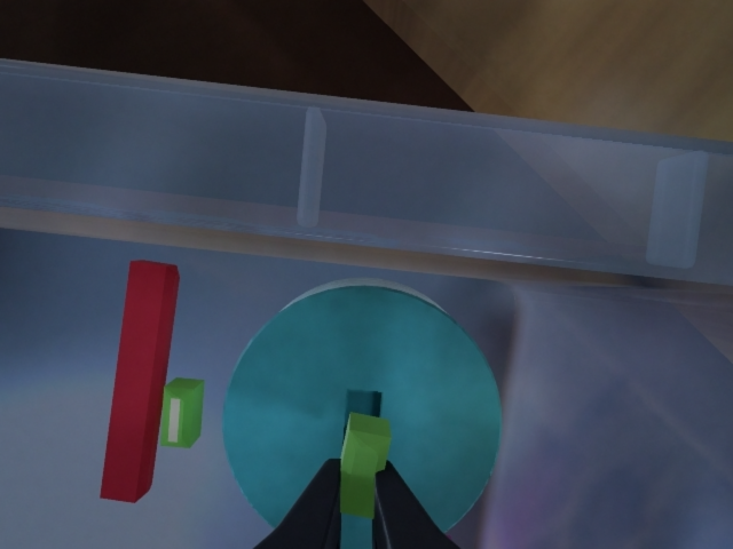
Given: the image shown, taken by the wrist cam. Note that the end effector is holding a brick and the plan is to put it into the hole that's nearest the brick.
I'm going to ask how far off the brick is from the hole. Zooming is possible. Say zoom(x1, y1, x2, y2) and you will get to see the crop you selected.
zoom(290, 360, 470, 540)
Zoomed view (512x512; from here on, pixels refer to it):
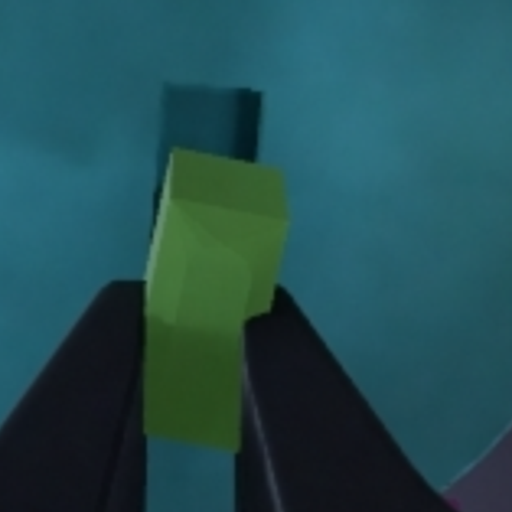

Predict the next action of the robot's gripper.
Twist the brick 7° anticlockwise, as seen from its back end. Then guide it straight in.
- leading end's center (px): (204, 265)
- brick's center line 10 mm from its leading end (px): (204, 329)
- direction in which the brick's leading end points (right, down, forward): [-0.01, -0.09, 1.00]
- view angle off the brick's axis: 23°
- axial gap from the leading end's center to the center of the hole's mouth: 18 mm
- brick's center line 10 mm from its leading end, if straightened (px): (203, 324)
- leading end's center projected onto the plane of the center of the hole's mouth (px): (205, 181)
